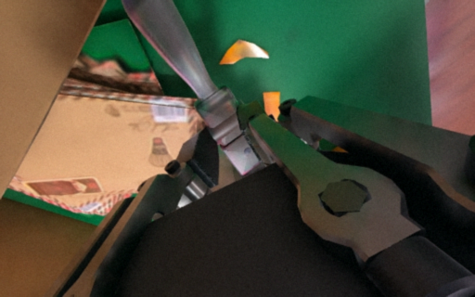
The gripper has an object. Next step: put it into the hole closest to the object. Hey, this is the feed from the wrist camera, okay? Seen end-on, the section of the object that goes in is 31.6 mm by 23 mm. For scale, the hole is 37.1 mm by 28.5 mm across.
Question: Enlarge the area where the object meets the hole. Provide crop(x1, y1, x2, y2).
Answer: crop(150, 20, 360, 230)
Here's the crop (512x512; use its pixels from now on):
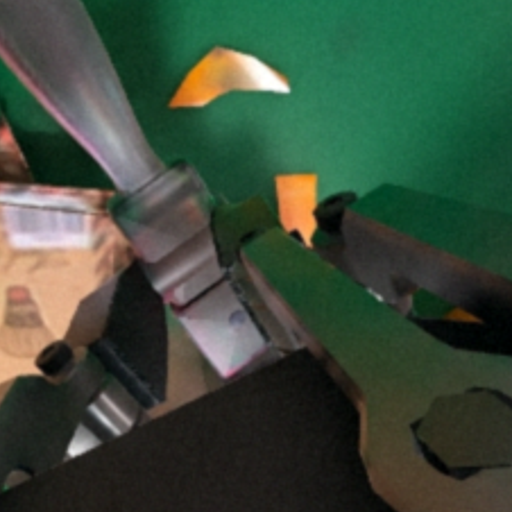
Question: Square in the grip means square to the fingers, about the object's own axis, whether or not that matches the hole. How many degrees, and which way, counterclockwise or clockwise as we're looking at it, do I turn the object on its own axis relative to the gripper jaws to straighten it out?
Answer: 14 degrees clockwise
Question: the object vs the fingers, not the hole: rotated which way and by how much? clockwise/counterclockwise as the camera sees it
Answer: counterclockwise, 14°
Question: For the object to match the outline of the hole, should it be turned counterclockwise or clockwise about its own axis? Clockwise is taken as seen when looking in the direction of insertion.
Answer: Clockwise
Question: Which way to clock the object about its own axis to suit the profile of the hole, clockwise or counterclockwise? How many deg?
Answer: Clockwise, 12 degrees
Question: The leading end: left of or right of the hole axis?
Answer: Left
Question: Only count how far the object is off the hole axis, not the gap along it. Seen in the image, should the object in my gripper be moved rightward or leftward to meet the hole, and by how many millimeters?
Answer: Rightward, 2 mm
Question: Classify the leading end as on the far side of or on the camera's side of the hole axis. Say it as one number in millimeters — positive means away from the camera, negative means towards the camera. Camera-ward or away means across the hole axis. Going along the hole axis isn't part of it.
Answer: -2
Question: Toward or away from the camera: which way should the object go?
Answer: Away from the camera
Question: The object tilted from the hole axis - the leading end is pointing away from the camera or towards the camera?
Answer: Towards
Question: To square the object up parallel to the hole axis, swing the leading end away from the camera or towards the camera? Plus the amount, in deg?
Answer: Away, 3 degrees
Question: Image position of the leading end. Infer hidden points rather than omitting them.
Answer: [249, 340]
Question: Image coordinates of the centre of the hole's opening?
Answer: [254, 336]
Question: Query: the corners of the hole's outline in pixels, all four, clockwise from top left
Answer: [206, 336], [287, 291], [313, 336], [217, 385]
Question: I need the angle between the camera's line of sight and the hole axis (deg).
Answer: 50 degrees
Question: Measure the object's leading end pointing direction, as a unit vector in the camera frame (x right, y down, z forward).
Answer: [0.50, 0.71, 0.50]
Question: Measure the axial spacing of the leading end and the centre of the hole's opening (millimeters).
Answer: 2 mm
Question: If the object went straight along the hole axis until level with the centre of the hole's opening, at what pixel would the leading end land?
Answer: [251, 342]
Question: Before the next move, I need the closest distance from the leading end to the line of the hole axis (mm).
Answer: 3 mm
